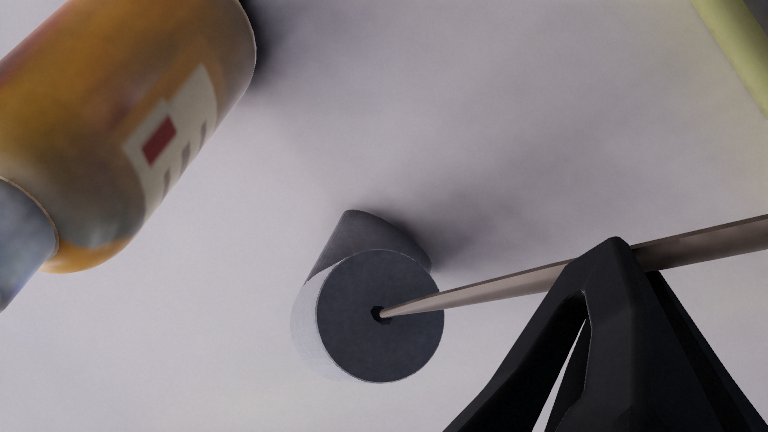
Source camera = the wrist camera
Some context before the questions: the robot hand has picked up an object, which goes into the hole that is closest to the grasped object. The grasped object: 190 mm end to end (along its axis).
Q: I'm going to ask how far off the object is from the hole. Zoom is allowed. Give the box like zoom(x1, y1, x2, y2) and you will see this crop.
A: zoom(330, 260, 440, 370)
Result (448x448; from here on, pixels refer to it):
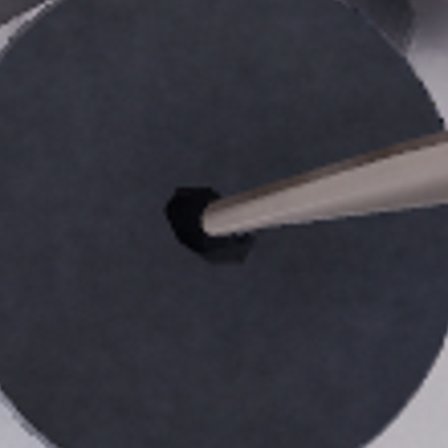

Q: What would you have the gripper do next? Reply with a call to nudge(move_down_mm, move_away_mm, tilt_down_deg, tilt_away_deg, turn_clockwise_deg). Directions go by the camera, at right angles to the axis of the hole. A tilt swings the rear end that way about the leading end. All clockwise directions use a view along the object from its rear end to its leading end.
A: nudge(0.5, 3.5, -1, -9, 0)
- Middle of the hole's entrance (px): (210, 225)
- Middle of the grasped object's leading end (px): (216, 217)
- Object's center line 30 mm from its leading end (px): (395, 179)
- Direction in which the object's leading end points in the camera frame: [-0.41, 0.18, 0.89]
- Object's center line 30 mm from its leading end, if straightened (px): (333, 188)
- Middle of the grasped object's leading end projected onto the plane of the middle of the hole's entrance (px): (168, 229)
